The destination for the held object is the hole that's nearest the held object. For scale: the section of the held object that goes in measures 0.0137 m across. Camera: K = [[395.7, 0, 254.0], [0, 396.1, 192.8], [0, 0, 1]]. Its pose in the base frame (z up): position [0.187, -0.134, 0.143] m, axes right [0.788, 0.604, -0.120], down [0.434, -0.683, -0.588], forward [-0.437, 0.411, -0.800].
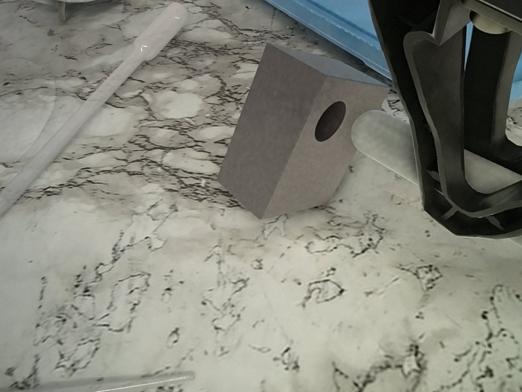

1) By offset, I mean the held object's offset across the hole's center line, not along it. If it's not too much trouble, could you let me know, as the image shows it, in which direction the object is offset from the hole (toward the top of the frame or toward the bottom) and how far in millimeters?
Toward the top of the frame, 3.8 mm
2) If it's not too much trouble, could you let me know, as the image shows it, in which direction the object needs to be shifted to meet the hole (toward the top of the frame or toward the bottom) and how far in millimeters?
Toward the bottom of the frame, 3.8 mm
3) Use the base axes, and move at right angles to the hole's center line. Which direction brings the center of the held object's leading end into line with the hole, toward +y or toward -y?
-y
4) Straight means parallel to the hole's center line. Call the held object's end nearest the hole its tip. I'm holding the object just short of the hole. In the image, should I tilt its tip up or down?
Up
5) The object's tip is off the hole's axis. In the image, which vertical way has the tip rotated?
Down
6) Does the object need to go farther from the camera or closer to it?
Farther from the camera, by 1.9 mm.
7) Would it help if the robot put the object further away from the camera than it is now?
Yes
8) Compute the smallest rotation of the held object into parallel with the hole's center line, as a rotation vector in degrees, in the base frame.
[1, 3, -2]
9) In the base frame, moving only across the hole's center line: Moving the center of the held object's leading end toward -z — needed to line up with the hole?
yes
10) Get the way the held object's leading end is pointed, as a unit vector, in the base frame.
[-0.98, 0.17, -0.05]
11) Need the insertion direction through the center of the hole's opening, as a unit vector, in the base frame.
[-0.98, 0.20, 0.00]
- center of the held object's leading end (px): (356, 123)
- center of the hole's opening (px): (330, 121)
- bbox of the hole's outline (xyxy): [314, 101, 345, 141]
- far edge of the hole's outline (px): (339, 127)
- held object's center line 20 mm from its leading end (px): (412, 153)
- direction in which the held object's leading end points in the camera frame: [-0.67, -0.52, 0.54]
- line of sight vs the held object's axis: 64 deg
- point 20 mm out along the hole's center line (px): (379, 152)
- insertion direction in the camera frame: [-0.65, -0.56, 0.51]
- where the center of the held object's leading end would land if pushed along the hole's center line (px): (334, 110)
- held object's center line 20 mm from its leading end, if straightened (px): (410, 156)
